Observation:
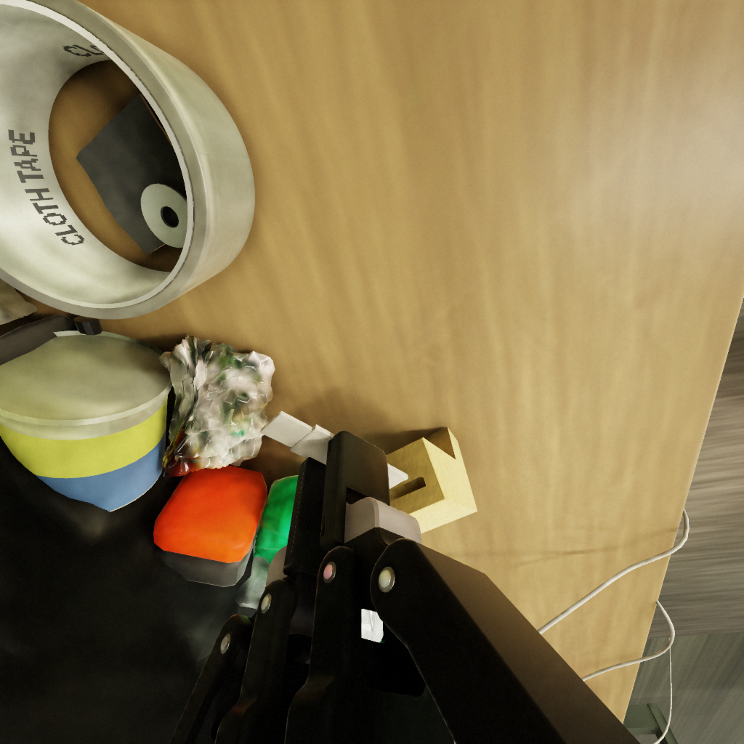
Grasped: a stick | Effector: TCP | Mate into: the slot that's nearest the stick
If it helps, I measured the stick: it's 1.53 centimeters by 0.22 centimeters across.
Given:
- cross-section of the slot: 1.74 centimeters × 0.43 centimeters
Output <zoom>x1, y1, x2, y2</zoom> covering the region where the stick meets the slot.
<zoom>250, 420, 470, 640</zoom>
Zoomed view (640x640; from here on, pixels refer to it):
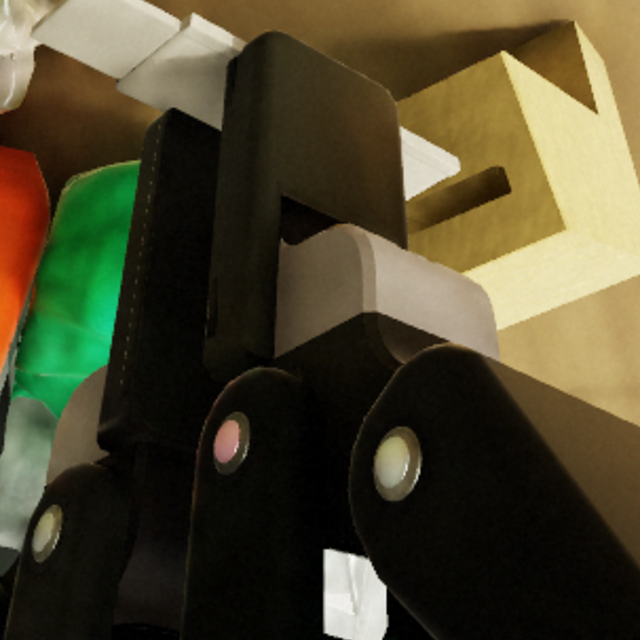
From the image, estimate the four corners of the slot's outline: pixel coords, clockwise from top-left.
[395, 210], [502, 162], [512, 192], [403, 239]
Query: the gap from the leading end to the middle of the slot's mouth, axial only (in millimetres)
7.5 mm
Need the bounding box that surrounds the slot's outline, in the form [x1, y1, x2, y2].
[395, 162, 512, 239]
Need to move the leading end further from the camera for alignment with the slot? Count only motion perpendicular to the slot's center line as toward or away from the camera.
No
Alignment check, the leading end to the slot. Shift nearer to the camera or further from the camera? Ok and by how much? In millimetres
Nearer, 1.6 mm
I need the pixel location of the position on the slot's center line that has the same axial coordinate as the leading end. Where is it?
[428, 193]
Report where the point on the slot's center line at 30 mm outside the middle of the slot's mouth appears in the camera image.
[343, 162]
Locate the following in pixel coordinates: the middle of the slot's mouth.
[452, 201]
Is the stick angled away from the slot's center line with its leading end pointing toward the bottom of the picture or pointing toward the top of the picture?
Down
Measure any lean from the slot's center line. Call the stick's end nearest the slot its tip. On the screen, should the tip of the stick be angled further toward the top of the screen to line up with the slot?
Yes
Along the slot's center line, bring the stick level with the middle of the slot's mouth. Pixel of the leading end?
[442, 197]
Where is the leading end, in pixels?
[418, 188]
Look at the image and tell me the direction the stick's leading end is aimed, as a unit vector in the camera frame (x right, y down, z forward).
[0.73, 0.51, 0.46]
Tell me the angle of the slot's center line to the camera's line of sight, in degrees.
26.1 deg
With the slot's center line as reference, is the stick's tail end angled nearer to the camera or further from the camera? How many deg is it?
Further, 22.2 deg
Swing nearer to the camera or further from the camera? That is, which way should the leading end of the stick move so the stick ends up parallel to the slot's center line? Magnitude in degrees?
Further, 22.2 deg
